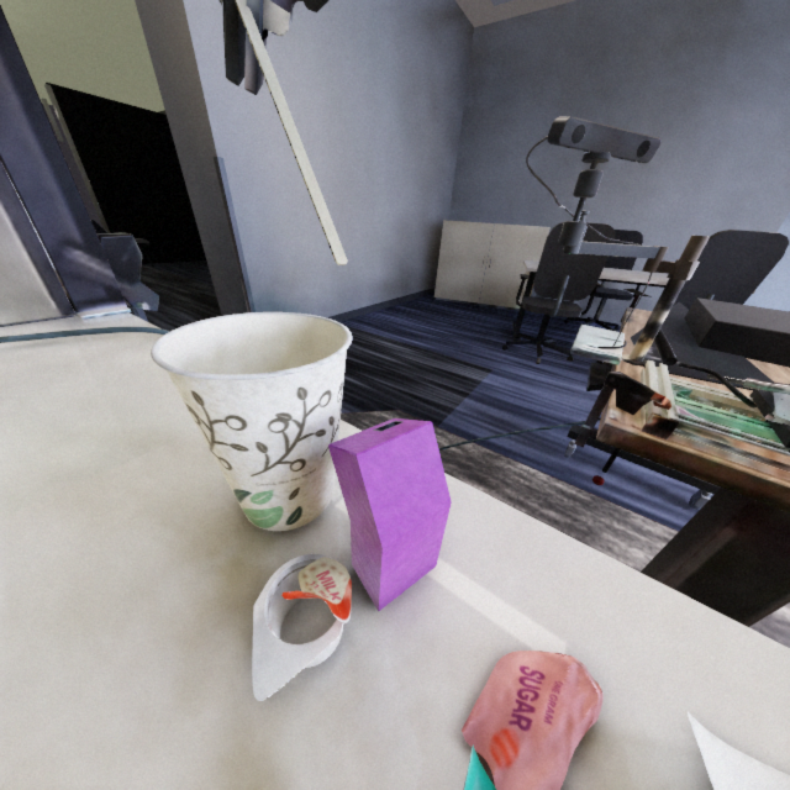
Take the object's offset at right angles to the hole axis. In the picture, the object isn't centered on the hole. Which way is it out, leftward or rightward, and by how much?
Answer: Leftward, 1.5 mm
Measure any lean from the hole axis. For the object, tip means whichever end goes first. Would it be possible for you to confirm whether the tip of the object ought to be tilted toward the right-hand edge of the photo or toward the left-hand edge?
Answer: It ought to be tilted toward the left-hand edge.
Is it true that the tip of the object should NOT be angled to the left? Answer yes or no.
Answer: no
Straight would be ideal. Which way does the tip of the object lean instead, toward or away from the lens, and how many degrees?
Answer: Toward the lens, 10°
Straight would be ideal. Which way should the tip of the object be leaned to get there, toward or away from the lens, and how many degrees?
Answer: Away from the lens, 10°
